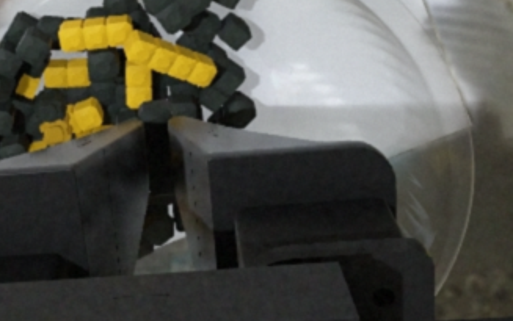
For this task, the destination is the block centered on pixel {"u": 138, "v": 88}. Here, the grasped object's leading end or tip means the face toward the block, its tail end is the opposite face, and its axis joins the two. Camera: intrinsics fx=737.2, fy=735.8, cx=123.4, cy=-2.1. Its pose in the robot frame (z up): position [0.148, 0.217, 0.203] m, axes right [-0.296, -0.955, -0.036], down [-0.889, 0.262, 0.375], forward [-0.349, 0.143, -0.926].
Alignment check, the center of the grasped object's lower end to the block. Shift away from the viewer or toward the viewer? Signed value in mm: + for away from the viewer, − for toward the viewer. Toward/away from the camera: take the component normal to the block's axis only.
0
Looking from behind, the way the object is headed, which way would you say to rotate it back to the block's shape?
Clockwise.
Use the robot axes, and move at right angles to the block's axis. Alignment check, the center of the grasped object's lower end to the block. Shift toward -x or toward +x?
+x
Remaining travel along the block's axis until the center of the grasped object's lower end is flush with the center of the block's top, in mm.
29 mm
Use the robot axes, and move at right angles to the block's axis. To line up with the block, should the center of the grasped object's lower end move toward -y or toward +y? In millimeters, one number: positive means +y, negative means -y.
+6
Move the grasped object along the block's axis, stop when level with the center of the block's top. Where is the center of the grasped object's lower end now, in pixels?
(158,87)
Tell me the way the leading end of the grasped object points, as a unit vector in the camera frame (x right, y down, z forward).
[0.05, -0.21, 0.98]
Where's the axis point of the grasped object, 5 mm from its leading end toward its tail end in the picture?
(159,149)
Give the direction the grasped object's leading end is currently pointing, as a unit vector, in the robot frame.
[-0.17, 0.03, -0.99]
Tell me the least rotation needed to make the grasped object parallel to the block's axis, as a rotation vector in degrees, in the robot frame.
[-2, -10, 0]
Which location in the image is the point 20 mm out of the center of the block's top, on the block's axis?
(137,124)
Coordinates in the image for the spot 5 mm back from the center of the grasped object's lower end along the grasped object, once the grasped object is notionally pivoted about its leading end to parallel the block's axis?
(159,152)
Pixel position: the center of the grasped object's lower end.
(159,141)
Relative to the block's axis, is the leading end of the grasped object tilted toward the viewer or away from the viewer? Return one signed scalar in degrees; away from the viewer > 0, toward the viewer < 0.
+9.7
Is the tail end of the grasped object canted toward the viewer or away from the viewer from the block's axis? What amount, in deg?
9.7° toward
